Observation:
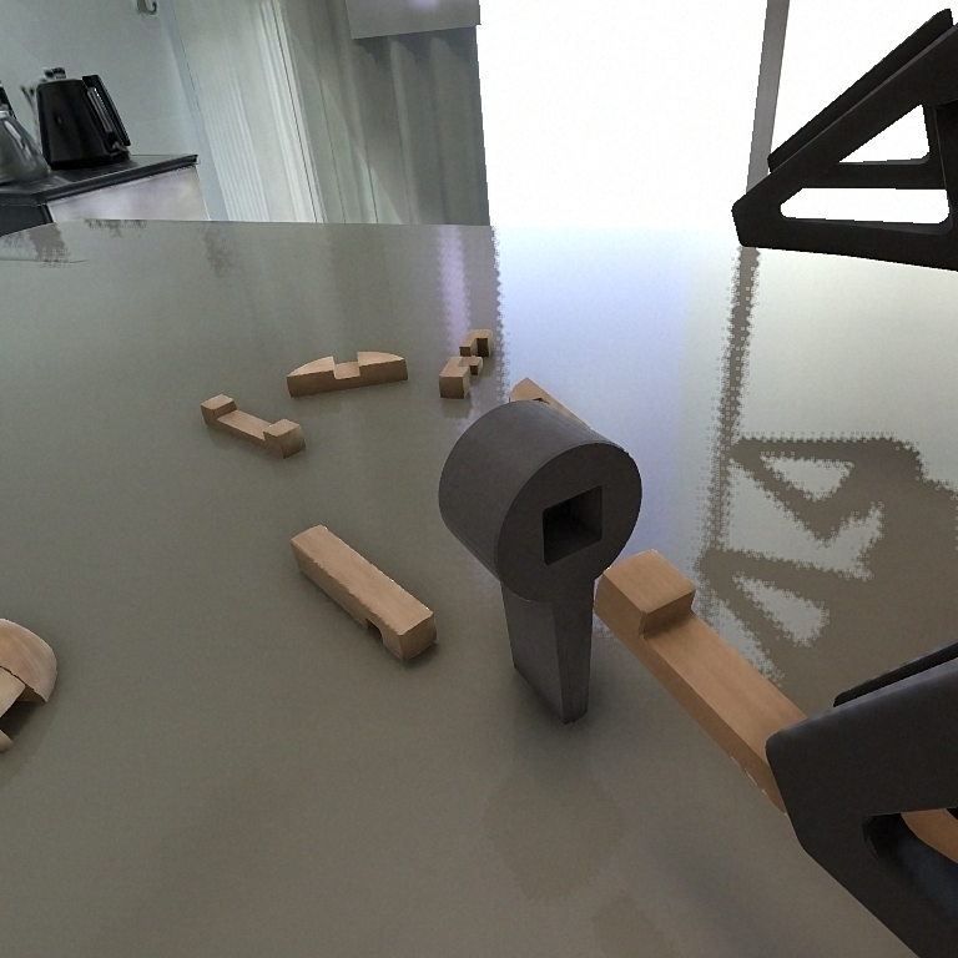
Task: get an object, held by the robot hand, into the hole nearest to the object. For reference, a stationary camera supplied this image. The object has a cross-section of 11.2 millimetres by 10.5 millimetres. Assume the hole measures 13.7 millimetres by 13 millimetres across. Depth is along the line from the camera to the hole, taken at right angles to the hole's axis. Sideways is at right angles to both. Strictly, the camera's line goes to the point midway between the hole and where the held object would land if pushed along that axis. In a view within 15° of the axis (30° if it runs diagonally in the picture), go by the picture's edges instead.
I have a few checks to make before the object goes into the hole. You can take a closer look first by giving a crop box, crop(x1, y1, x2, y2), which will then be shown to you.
crop(320, 380, 780, 840)
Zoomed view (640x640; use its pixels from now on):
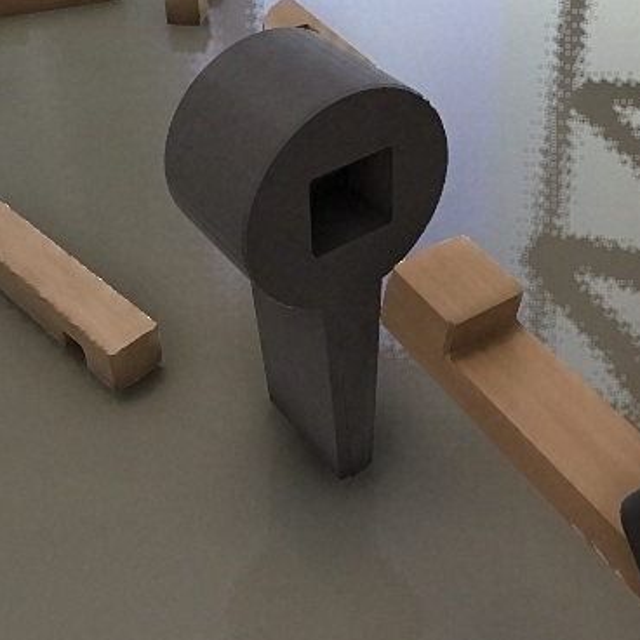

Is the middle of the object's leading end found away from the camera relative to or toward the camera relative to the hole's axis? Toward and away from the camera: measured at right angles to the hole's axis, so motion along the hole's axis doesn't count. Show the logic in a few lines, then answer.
Leading end at [415, 272], hole at [352, 202]
Gap along the axis ≈ 15.8 mm
Pushed straight in, it lands at [337, 209]
Its miss has a component of 7.2 px toward the camera
Scale that way ≈ 4.89 px/mm
Offset = 7.2 / 4.89 = 1.5 mm
Answer: toward

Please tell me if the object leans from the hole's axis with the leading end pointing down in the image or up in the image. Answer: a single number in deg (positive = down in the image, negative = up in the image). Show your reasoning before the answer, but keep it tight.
Leading end at [415, 272]
30 mm back along its center line: [608, 459]
If it were straight, that would be at [615, 433]
The difference has a component of 25.5 px down in the image
At about 10.03 px/mm, that's 25.5 / 10.03 = 2.5 mm
Its rear end leans asin(2.5 / 30) = 5° that way, so its leading end points up in the image
Answer: -5

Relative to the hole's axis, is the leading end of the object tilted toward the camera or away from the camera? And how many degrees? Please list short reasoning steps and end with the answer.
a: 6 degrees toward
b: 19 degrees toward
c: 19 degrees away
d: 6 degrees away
If it were straight, the object would be seen about 55° from end-on
It's seen about 61° from end-on
Its rear end leans 61 - 55 = 6° away from the camera, so its leading end points toward the camera
Answer: a

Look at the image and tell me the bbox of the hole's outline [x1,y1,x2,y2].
[308, 144, 392, 259]

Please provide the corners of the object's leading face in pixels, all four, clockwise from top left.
[384, 257], [457, 225], [443, 286], [373, 319]

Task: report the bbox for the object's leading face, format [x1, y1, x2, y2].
[373, 225, 457, 319]

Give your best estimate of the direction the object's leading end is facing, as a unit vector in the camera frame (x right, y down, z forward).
[-0.52, -0.54, 0.67]
